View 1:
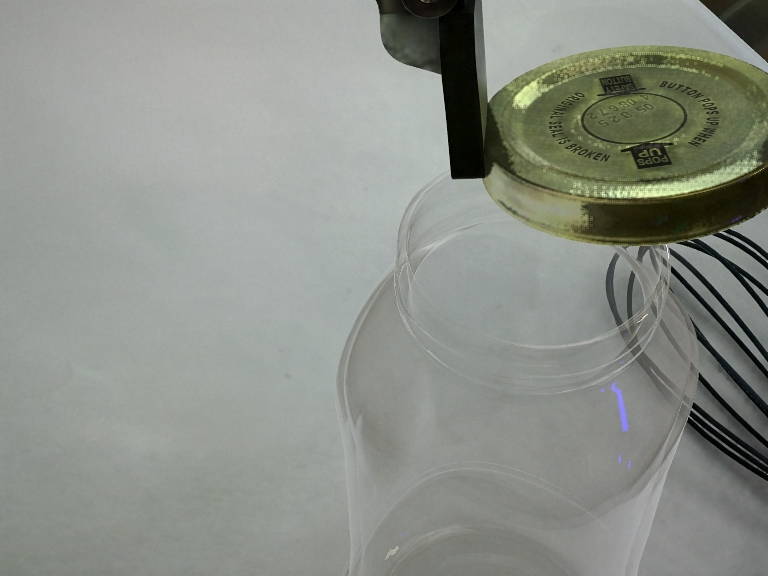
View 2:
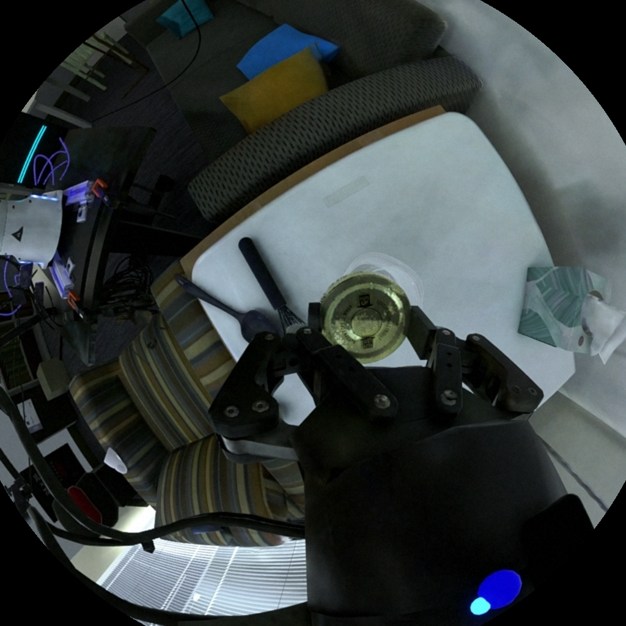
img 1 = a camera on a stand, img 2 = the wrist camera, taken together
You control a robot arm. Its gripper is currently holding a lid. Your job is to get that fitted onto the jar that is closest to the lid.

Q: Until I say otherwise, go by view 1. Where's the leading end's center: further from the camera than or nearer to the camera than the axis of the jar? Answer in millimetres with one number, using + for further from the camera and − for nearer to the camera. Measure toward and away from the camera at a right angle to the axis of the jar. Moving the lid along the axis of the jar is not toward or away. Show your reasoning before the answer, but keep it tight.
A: Leading end at [636, 160], jar at [533, 242]
Gap along the axis ≈ 19.1 mm
Pushed straight on, it lands at [624, 222]
Its miss has a component of 33.8 px further from the camera
Scale that way ≈ 3.3 px/mm
Offset = 33.8 / 3.3 = 10.2 mm
Answer: 10.2

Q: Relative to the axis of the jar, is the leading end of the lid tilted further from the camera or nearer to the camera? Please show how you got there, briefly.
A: If it were straight, the lid would be seen about 47° from end-on
It's seen about 59° from end-on
Its rear end leans 59 - 47 = 12° further from the camera, so its leading end points nearer to the camera
Answer: Nearer

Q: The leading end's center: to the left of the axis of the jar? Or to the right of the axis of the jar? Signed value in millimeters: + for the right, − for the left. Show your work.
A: Leading end at [636, 160], jar at [533, 242]
Gap along the axis ≈ 19.1 mm
Pushed straight on, it lands at [624, 222]
Its miss has a component of 86.3 px to the right
Scale that way ≈ 4.59 px/mm
Offset = 86.3 / 4.59 = 18.8 mm
Answer: 18.8

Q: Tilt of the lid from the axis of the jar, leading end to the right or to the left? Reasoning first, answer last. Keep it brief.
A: Leading end at [636, 160]
10 mm back along its center line: [635, 118]
If it were straight, that would be at [643, 125]
The difference has a component of 8.4 px to the left
At about 4.89 px/mm, that's 8.4 / 4.89 = 1.7 mm
Its rear end leans asin(1.7 / 10) = 10° that way, so its leading end points to the right
Answer: Right
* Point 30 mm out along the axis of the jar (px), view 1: [546, 142]
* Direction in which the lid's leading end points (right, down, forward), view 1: [0.12, 0.81, 0.57]
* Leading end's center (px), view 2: [363, 316]
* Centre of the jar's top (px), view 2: [387, 304]
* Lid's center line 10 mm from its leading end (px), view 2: [366, 322]
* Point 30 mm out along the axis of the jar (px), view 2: [394, 309]
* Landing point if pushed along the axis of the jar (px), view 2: [361, 312]
